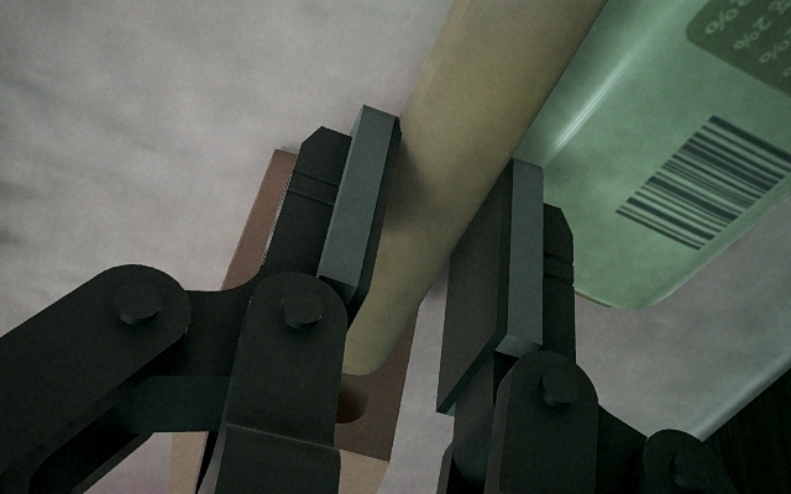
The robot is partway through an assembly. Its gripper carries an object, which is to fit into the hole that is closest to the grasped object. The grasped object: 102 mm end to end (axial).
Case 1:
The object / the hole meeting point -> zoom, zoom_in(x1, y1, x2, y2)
zoom_in(180, 20, 630, 470)
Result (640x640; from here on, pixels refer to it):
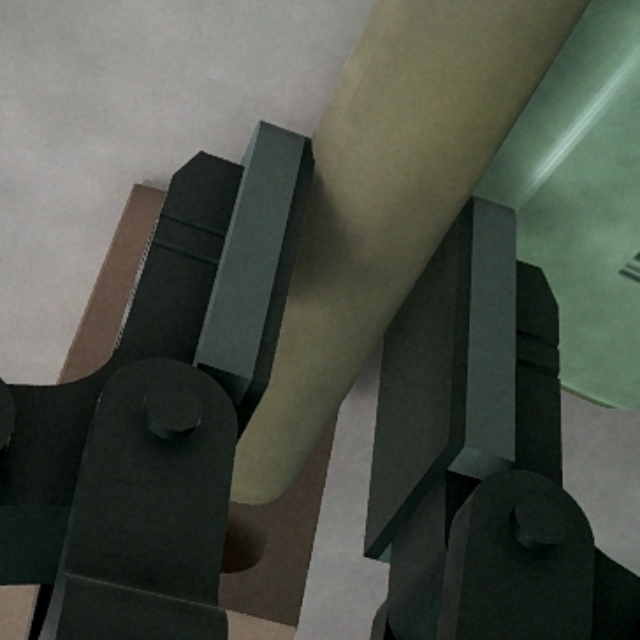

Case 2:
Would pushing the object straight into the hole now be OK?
No. Swing the object's tail end 7° left, pivoting on its leading end. Then slide it straight in.

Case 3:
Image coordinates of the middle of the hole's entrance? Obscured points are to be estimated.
(207, 529)

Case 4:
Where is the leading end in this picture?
(230, 462)

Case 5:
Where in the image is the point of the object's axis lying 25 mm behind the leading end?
(285, 360)

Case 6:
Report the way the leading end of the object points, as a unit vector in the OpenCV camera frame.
[-0.32, 0.60, 0.73]

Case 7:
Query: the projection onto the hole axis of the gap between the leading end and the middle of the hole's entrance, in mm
18.4

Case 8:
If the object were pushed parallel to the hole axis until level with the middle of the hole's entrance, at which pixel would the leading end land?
(210, 530)

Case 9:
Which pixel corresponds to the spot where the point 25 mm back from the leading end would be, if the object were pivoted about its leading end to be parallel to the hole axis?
(263, 351)

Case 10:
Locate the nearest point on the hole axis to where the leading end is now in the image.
(227, 460)
